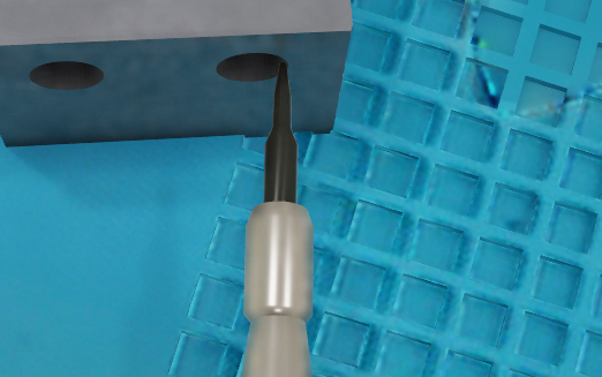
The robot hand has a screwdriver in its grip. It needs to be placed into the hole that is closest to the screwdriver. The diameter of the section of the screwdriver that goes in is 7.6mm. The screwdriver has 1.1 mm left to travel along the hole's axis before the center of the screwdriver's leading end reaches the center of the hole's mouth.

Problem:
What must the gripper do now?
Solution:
Swing the screwdriver's rear end 5° right and 3° farther from the camera, pivoting on its leading end. Move the screwdriver 3.6 mm left and 3.1 mm farther from the camera. Then guide it straight in.
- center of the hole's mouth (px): [252, 67]
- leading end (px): [282, 64]
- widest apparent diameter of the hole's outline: 72 px
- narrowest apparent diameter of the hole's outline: 28 px
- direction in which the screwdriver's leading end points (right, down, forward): [0.00, -0.97, 0.24]
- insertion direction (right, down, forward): [-0.09, -0.98, 0.18]
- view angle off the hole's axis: 67°
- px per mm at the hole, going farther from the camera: 3.4
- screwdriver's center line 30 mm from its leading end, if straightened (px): [304, 317]
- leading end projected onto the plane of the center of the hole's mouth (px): [282, 55]
